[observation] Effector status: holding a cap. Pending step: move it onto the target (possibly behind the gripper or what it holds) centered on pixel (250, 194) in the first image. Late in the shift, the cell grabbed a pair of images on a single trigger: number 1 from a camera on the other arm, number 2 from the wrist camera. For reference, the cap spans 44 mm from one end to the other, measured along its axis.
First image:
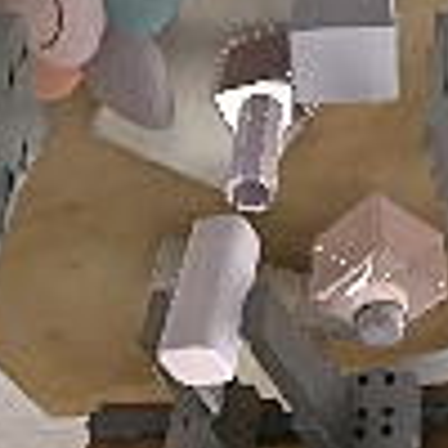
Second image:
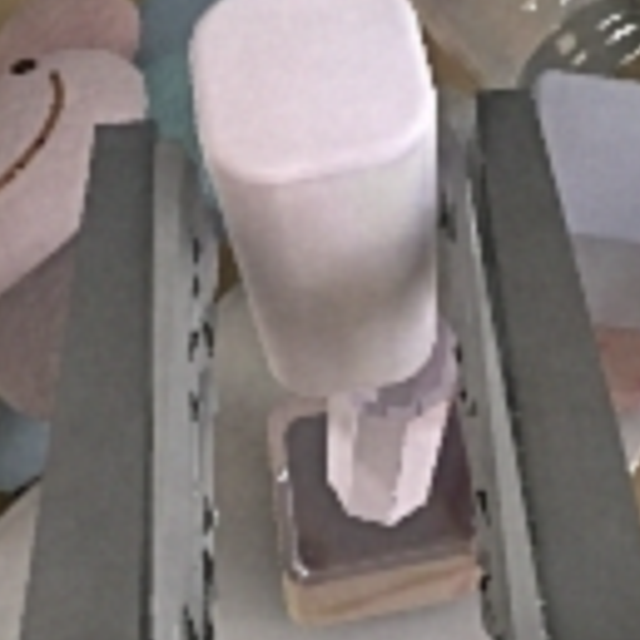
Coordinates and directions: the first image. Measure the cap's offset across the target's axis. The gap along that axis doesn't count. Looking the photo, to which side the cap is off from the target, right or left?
Left

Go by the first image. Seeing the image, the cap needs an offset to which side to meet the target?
The right

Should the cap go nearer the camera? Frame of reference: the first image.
Yes

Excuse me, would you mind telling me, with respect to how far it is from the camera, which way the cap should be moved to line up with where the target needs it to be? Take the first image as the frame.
Nearer the camera

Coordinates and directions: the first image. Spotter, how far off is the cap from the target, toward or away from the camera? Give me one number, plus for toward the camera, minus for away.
-2.9 mm

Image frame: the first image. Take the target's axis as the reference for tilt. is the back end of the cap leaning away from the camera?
yes

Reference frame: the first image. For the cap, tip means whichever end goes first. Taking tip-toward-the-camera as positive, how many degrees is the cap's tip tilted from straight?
2 degrees

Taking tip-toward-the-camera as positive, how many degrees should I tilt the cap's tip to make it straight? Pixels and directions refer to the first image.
-2 degrees

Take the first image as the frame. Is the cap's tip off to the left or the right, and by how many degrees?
The right, 3°

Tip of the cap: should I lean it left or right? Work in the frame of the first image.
Left.

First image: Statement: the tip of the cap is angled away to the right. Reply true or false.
true
